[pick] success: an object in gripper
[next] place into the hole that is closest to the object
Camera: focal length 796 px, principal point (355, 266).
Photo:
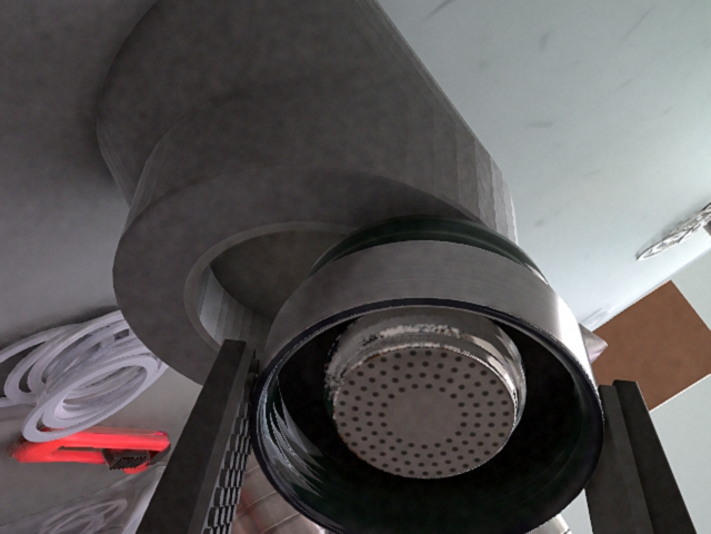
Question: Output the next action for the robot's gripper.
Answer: Swing the object's rear end 16° away from the camera, pivoting on its leading end. Shift the object 25.6 mm left and 10.6 mm away from the camera. Then slide it straight in.
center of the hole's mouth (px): (317, 314)
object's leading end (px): (423, 325)
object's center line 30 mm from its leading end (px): (423, 416)
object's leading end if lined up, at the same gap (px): (314, 345)
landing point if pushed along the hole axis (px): (423, 293)
